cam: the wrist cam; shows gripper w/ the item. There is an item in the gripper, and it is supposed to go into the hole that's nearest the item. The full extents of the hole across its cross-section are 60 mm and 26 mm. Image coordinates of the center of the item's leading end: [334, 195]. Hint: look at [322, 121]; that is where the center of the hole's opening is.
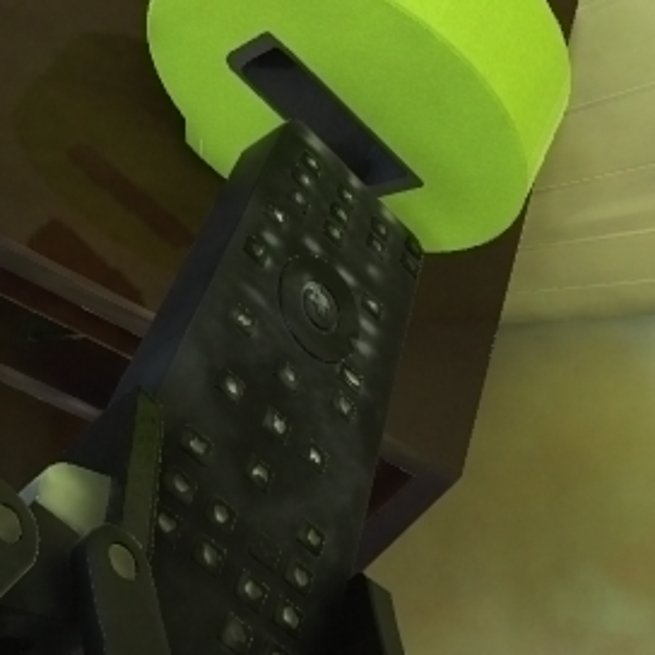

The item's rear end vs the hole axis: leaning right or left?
right

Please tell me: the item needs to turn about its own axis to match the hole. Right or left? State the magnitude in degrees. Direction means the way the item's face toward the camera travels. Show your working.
Across its leading end, its midline runs from [271, 132] to [395, 255]
Matched to the hole, that would run from [271, 132] to [395, 255]
So it's rolled about 0°
So: 0°

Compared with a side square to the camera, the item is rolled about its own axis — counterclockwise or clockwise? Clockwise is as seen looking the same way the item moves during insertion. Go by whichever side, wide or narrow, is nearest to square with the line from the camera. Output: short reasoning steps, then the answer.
Across its leading end, its midline runs from [271, 132] to [395, 255]
Square to the camera, that would run from [248, 163] to [422, 228]
So it's rolled about 31° clockwise
So: clockwise

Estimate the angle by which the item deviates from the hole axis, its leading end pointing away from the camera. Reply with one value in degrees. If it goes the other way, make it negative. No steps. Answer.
20

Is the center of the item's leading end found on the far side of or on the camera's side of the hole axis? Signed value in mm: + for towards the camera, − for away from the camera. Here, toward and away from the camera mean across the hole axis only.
10.2

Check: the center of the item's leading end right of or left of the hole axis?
right

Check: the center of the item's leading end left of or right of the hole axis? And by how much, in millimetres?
right, 15.0 mm

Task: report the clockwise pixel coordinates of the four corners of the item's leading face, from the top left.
[245, 150], [297, 114], [423, 241], [368, 268]

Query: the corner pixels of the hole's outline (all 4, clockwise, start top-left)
[235, 68], [278, 44], [410, 175], [360, 188]

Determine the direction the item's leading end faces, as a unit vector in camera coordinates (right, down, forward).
[0.28, -0.57, 0.78]

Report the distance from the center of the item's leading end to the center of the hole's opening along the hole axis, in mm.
25.9 mm

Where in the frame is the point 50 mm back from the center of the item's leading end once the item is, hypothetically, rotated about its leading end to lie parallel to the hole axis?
[249, 340]

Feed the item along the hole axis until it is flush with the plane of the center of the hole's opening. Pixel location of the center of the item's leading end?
[372, 131]
